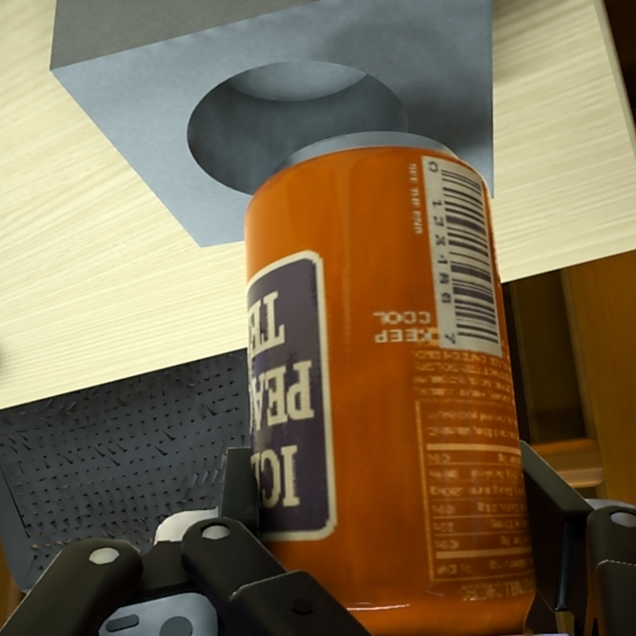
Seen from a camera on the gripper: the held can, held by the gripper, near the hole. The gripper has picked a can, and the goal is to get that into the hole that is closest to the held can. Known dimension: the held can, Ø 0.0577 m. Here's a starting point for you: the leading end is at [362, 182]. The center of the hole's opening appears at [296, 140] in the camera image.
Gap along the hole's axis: 21.3 mm
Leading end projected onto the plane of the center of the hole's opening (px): [357, 109]
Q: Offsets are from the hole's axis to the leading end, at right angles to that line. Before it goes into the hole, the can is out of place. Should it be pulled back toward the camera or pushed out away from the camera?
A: Pushed out
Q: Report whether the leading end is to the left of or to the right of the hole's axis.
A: Right
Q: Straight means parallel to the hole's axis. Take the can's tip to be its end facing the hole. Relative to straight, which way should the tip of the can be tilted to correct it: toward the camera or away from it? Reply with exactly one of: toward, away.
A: away
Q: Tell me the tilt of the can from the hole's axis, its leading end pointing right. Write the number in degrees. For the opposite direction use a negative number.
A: 0
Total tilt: 5°
